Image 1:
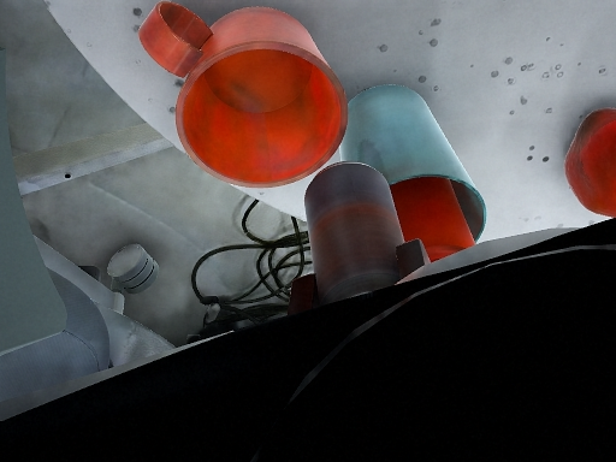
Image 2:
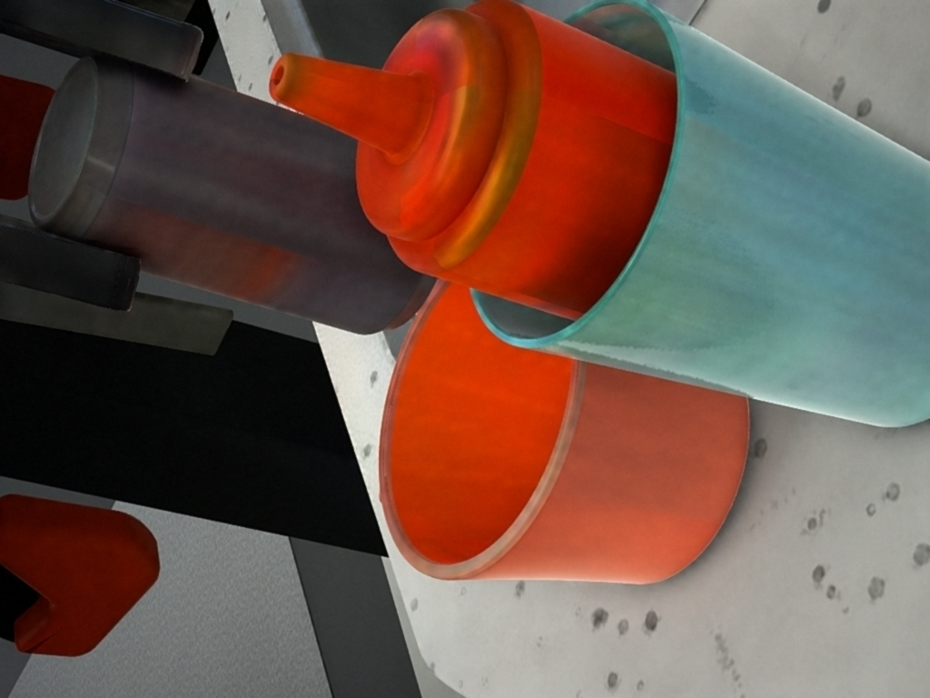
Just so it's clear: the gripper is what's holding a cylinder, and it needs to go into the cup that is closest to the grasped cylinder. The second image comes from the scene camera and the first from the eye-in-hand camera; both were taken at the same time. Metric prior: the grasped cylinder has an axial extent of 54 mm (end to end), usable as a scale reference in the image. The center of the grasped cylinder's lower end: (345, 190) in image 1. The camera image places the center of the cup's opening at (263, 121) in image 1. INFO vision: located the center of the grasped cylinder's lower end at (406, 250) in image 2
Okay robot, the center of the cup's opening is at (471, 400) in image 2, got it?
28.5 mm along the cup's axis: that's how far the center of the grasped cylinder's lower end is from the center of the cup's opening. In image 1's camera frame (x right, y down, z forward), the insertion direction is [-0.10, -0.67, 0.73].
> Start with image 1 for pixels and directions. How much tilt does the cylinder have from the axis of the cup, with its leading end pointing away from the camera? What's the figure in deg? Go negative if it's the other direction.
0
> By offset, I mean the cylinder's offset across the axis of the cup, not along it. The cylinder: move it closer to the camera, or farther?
Closer
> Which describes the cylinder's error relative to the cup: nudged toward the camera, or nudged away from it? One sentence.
It's nudged away from the camera.
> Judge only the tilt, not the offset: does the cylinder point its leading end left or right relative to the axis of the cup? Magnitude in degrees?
0 degrees
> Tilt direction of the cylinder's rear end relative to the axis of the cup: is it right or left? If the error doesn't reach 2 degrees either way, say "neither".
neither
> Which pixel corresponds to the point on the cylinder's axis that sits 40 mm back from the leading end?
(364, 281)
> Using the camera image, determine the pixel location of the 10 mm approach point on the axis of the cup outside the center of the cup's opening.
(264, 139)
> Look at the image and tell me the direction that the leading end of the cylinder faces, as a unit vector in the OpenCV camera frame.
[-0.09, -0.68, 0.73]
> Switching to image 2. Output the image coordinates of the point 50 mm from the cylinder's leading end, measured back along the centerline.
(87, 148)
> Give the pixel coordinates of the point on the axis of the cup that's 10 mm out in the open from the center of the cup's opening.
(419, 385)
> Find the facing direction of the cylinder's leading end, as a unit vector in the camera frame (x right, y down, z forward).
[0.83, 0.24, 0.50]
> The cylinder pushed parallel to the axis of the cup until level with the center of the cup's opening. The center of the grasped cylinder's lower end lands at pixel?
(563, 302)
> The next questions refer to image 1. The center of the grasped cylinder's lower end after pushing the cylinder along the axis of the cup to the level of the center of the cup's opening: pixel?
(334, 138)
